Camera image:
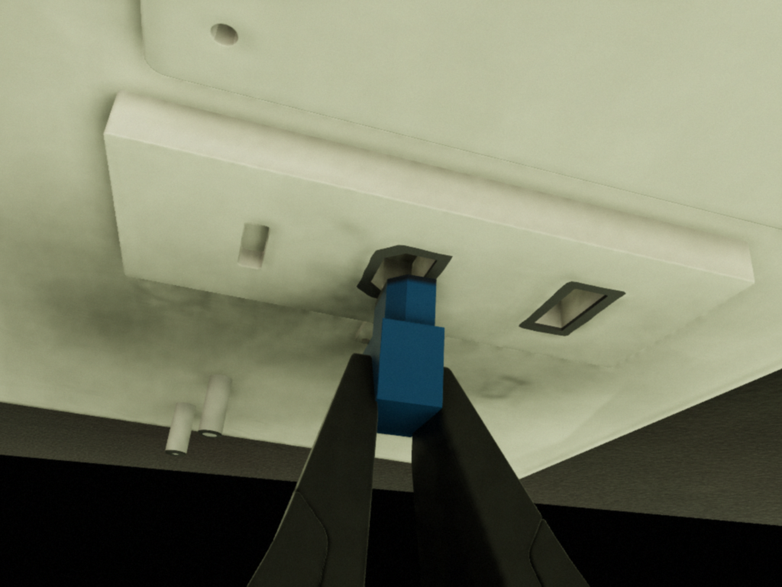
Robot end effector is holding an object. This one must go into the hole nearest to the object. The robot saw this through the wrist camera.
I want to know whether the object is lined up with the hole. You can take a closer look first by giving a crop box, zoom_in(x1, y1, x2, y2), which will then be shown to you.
zoom_in(250, 200, 540, 490)
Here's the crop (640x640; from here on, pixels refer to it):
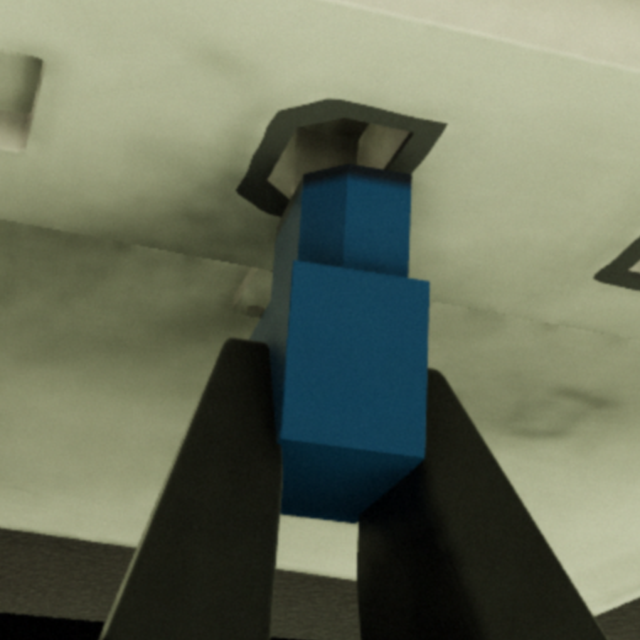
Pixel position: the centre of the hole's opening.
(331, 168)
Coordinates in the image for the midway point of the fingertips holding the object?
(333, 371)
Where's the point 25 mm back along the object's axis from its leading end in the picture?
(321, 480)
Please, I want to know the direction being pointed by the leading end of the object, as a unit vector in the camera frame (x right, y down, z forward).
[0.06, -0.89, 0.45]
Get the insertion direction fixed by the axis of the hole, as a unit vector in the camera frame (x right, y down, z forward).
[0.08, -0.89, 0.45]
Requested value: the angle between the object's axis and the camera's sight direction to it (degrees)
63°
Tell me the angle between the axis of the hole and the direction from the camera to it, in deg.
62°
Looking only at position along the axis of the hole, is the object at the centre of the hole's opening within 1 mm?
No
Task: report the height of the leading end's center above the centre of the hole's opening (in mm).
3 mm
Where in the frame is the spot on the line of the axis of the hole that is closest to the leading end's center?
(328, 198)
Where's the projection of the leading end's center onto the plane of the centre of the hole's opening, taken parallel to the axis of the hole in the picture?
(339, 178)
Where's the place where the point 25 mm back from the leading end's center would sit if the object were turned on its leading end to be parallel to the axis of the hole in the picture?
(315, 479)
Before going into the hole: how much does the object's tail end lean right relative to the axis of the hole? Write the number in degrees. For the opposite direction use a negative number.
1
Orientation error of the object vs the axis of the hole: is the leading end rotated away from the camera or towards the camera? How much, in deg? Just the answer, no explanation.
0°
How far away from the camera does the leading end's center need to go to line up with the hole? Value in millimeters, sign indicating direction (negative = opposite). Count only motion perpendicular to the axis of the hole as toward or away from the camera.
-2
